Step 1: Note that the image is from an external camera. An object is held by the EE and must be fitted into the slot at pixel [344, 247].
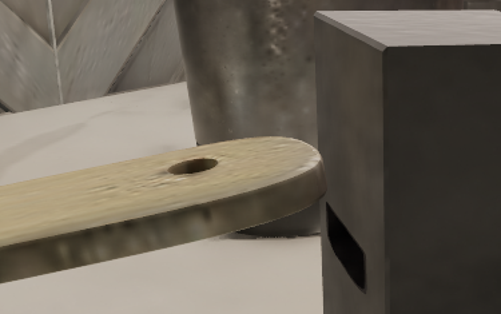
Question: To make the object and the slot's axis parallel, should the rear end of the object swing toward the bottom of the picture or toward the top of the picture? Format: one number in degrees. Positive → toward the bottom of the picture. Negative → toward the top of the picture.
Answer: -9

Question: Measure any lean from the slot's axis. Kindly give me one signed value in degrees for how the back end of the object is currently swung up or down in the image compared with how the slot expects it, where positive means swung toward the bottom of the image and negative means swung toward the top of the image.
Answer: +9°

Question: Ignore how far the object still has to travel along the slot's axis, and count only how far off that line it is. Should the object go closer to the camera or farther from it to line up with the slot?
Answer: Farther

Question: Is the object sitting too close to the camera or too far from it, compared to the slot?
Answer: Too close

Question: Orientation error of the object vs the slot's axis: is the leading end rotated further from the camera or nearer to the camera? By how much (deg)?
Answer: 1° further

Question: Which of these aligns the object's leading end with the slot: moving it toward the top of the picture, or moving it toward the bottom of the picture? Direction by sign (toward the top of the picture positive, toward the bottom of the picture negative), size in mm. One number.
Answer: -14

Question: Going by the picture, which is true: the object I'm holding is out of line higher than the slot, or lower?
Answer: higher
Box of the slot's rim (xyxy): [327, 207, 364, 288]
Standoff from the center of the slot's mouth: 6 mm
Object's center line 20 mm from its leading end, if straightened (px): (183, 173)
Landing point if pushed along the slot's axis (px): (358, 161)
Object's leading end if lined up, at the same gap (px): (309, 251)
